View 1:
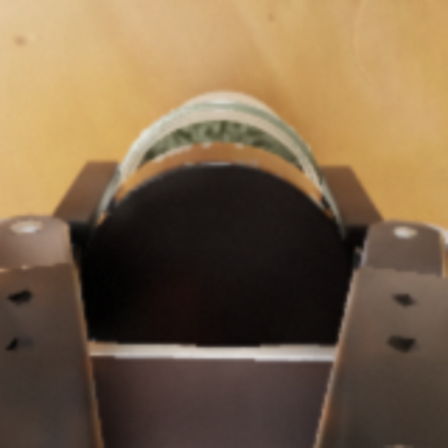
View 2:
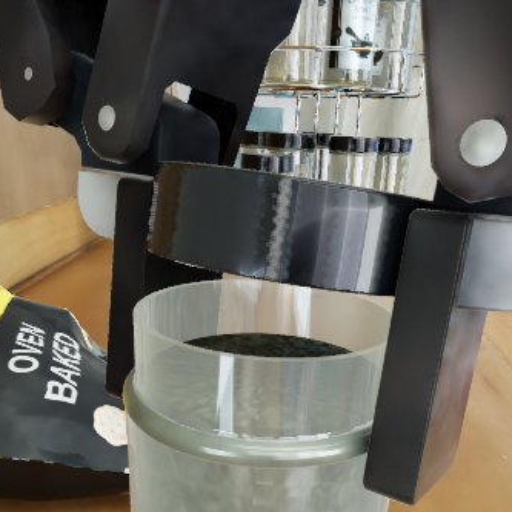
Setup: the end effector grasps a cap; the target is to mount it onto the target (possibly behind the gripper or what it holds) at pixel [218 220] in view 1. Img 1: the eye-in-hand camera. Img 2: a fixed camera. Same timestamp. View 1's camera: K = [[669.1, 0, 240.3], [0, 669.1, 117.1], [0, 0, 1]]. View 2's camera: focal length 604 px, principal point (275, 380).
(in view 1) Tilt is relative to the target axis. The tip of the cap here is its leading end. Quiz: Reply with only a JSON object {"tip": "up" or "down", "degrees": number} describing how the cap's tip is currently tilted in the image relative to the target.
{"tip": "up", "degrees": 9}

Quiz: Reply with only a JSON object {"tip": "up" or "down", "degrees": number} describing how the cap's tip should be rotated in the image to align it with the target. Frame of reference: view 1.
{"tip": "down", "degrees": 9}

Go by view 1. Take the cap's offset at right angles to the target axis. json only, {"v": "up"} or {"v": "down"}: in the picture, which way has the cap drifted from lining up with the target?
{"v": "down"}

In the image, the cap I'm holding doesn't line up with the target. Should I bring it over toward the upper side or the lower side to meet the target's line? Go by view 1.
upper
